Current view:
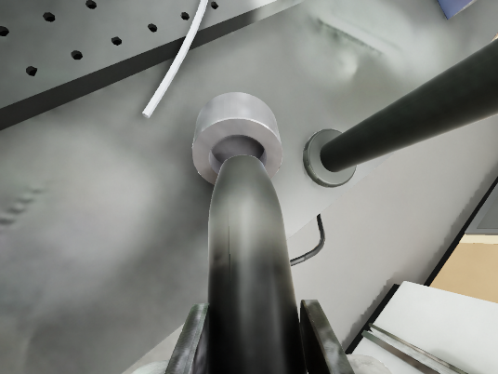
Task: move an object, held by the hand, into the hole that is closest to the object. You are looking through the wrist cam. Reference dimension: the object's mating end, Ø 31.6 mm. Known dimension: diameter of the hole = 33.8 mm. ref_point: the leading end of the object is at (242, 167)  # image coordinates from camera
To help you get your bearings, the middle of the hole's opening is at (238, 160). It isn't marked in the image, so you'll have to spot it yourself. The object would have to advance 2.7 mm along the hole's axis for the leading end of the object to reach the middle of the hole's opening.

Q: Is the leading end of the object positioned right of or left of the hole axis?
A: right
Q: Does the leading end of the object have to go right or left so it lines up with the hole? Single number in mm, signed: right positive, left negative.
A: -2.2
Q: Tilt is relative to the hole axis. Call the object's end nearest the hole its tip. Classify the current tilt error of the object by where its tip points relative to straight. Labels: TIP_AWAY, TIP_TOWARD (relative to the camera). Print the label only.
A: TIP_TOWARD
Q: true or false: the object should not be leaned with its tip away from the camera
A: false
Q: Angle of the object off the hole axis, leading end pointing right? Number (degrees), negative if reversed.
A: -1
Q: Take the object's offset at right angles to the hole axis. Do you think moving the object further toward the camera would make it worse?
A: No
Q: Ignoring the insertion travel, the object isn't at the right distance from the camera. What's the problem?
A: It's too far from the camera.
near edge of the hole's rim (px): (236, 134)
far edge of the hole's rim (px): (239, 180)
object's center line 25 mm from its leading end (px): (244, 204)
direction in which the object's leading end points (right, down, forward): [-0.09, -0.89, 0.44]
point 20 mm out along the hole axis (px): (239, 184)
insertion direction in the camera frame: [-0.08, -0.79, 0.60]
